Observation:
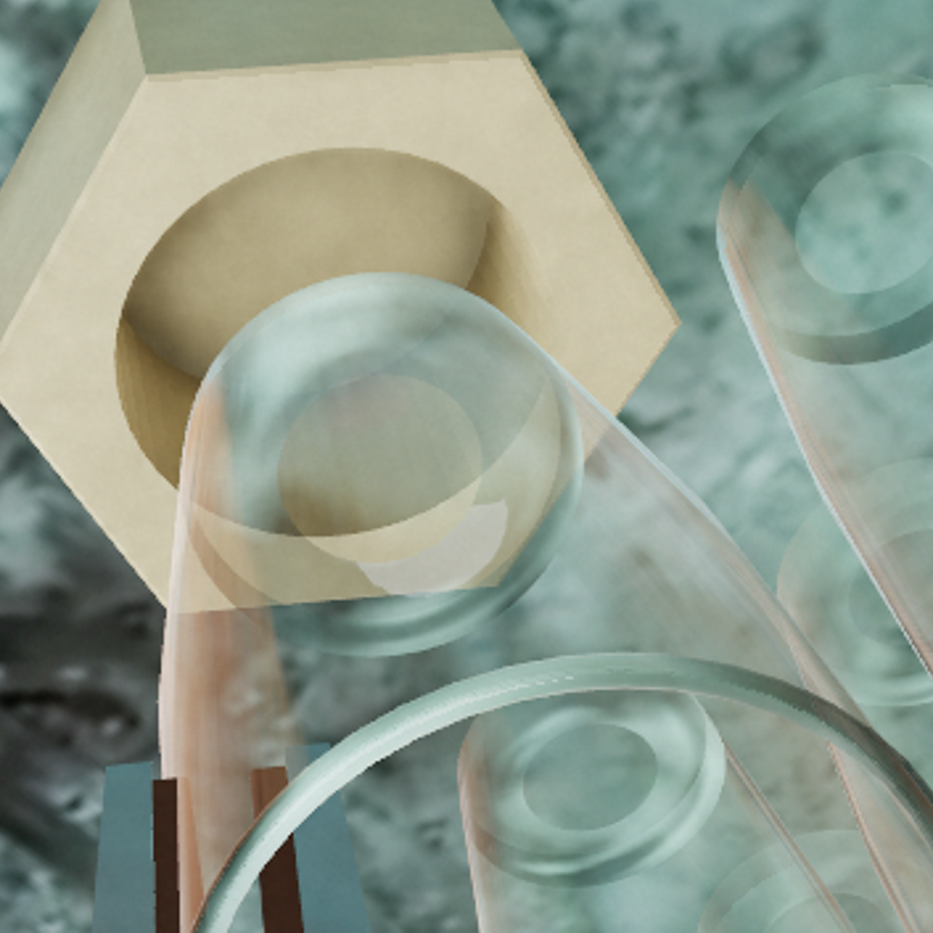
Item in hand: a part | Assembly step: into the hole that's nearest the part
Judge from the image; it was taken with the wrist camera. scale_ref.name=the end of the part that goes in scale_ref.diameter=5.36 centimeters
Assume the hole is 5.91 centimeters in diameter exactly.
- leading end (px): (372, 450)
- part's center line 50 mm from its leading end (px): (451, 654)
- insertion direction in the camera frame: [-0.10, -0.49, 0.87]
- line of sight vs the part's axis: 25 degrees
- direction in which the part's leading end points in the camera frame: [-0.07, -0.36, 0.93]
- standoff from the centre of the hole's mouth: 33.0 mm
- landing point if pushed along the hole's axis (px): (329, 320)
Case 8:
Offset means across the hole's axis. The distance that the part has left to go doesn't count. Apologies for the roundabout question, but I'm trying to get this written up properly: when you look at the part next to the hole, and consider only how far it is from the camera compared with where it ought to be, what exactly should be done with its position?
Move it farther from the camera
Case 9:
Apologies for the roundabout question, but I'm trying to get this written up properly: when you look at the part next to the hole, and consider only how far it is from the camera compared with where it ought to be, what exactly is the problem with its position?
It's too close to the camera
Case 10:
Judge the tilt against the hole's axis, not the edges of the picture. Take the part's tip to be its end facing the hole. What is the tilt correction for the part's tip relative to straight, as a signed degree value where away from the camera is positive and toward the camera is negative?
-8°
